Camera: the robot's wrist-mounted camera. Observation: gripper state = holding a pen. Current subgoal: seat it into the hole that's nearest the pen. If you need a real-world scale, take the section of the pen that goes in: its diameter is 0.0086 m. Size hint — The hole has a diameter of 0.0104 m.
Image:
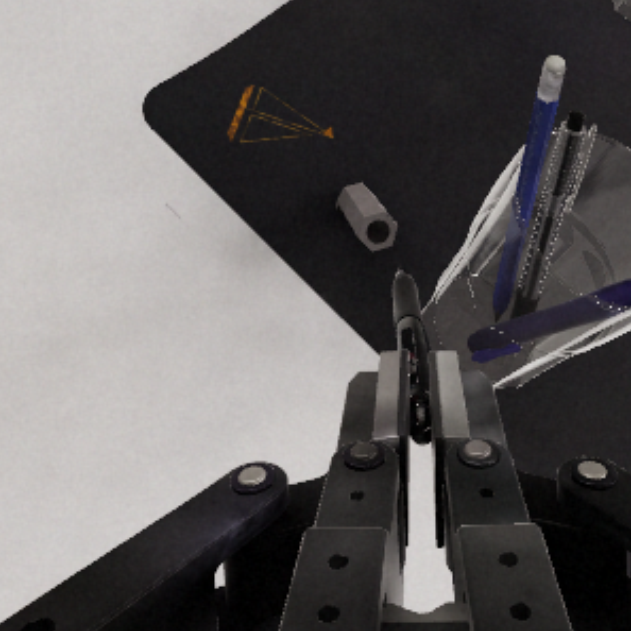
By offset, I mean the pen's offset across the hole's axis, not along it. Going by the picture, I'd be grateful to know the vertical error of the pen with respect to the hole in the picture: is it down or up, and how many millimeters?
Down, 3 mm
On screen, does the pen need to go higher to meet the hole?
Yes
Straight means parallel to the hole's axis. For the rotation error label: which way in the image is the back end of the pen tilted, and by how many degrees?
Left, 11°
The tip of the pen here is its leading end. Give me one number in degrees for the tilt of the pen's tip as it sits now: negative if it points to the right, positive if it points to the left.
-11°
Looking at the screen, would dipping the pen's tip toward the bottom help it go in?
No
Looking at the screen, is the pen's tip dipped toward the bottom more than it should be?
Yes
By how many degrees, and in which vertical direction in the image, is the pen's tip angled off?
3° down
